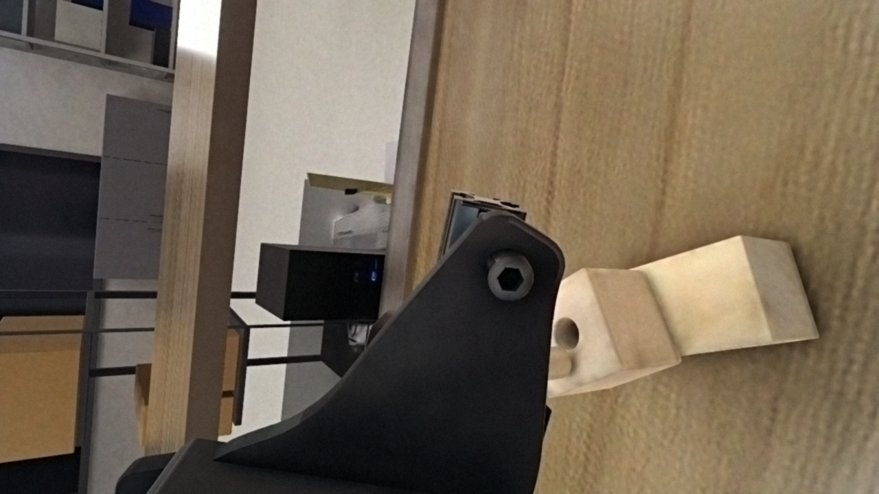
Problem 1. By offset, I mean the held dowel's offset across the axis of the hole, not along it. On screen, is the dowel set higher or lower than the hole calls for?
lower
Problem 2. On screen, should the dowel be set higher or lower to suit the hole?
higher
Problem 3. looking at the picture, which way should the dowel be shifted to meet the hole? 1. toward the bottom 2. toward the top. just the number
2
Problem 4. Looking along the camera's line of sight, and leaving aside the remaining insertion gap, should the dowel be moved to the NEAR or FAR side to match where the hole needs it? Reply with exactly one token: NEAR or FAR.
NEAR
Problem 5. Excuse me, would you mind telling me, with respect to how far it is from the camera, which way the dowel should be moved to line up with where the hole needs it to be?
Nearer the camera
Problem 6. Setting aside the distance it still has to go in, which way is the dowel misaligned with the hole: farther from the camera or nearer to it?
Farther
